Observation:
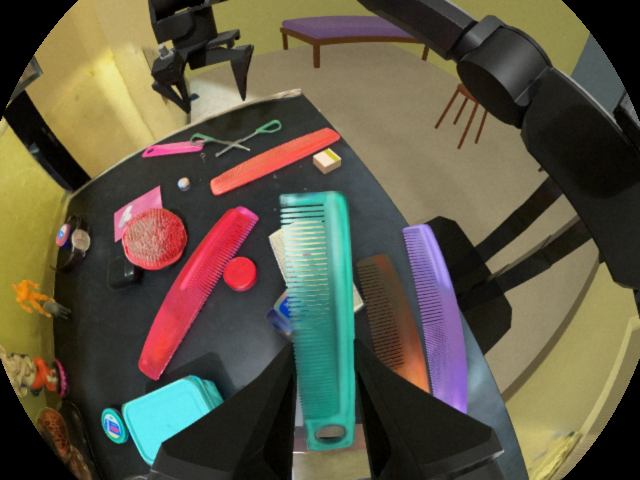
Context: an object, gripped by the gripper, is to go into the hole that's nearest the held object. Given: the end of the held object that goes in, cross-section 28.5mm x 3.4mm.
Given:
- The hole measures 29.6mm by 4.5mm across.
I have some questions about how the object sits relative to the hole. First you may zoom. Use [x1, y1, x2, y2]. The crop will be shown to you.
[240, 230, 490, 480]
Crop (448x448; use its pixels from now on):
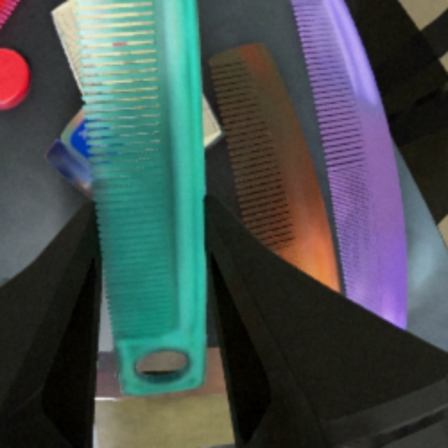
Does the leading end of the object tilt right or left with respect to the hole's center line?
Right
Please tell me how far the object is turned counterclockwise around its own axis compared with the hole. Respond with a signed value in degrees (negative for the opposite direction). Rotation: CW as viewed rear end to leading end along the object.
5
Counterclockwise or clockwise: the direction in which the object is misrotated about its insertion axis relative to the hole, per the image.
counterclockwise
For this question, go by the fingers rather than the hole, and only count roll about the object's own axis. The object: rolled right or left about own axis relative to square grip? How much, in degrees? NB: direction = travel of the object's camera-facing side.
Right, 6°
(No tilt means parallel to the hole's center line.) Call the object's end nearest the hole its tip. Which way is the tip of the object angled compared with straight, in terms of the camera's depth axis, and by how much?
Away from the camera, 10°
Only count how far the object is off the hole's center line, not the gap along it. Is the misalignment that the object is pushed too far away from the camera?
No
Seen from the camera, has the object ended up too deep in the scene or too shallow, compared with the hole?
Too shallow
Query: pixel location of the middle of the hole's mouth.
(152, 374)
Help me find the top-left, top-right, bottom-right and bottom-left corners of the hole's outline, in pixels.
(114, 371), (190, 369), (191, 375), (114, 378)
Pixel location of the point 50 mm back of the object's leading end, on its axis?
(155, 290)
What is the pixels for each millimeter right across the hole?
2.6
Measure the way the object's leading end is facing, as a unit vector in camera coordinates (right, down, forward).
[0.07, 1.00, 0.05]
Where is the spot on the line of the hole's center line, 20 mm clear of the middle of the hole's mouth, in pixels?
(151, 337)
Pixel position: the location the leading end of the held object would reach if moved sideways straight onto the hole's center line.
(152, 356)
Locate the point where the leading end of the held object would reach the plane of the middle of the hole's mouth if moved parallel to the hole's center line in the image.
(164, 408)
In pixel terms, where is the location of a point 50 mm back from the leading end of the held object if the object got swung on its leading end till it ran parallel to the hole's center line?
(163, 275)
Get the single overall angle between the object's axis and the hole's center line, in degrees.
10°
